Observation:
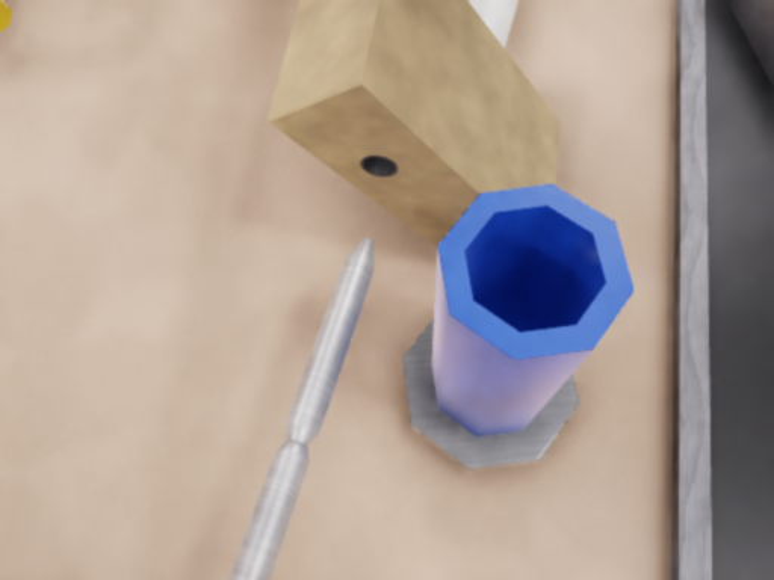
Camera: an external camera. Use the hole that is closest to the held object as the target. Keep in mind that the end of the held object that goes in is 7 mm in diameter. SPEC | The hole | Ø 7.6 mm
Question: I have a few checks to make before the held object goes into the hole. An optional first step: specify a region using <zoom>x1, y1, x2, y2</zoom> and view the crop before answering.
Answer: <zoom>230, 90, 500, 360</zoom>
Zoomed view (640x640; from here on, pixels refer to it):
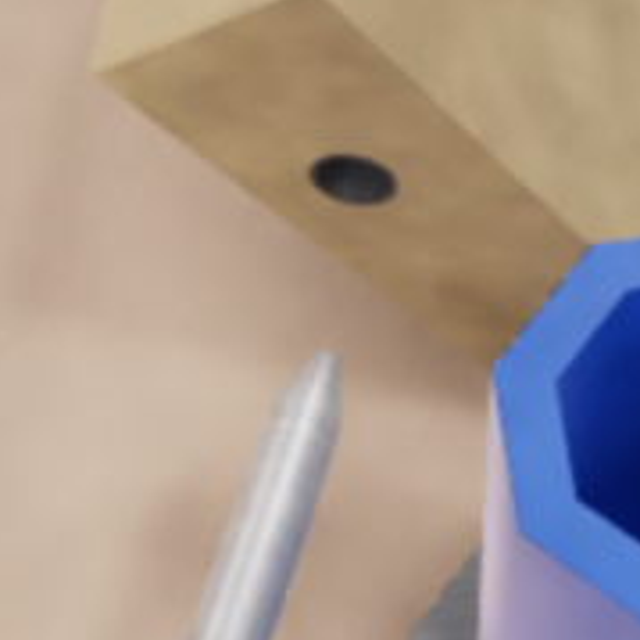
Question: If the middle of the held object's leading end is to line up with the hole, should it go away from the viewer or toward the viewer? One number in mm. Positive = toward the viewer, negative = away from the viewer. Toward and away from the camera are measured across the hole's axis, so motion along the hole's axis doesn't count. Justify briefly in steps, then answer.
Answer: Leading end at [327, 357], hole at [353, 180]
Gap along the axis ≈ 17.6 mm
Pushed straight in, it lands at [357, 199]
Its miss has a component of 17.9 px away from the viewer
Scale that way ≈ 5.29 px/mm
Offset = 17.9 / 5.29 = 3.4 mm
Answer: 3.4
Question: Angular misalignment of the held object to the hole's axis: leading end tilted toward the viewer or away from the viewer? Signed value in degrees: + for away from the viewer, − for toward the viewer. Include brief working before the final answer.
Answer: If it were straight, the held object would be seen about 65° from end-on
It's seen about 60° from end-on
Its tail end leans 65 - 60 = 5° toward the viewer, so its leading end points away from the viewer
Answer: 5
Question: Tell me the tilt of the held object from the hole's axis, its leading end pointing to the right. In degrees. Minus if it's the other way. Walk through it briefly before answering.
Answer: Leading end at [327, 357]
20 mm back along its center line: [263, 539]
If it were straight, that would be at [289, 553]
The difference has a component of 27.9 px to the left
At about 11.01 px/mm, that's 27.9 / 11.01 = 2.5 mm
Its tail end leans asin(2.5 / 20) = 7° that way, so its leading end points to the right
Answer: 7
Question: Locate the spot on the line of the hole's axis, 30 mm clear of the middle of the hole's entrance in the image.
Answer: [298, 462]
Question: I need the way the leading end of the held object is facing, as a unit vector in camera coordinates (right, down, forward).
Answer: [0.27, -0.86, 0.44]
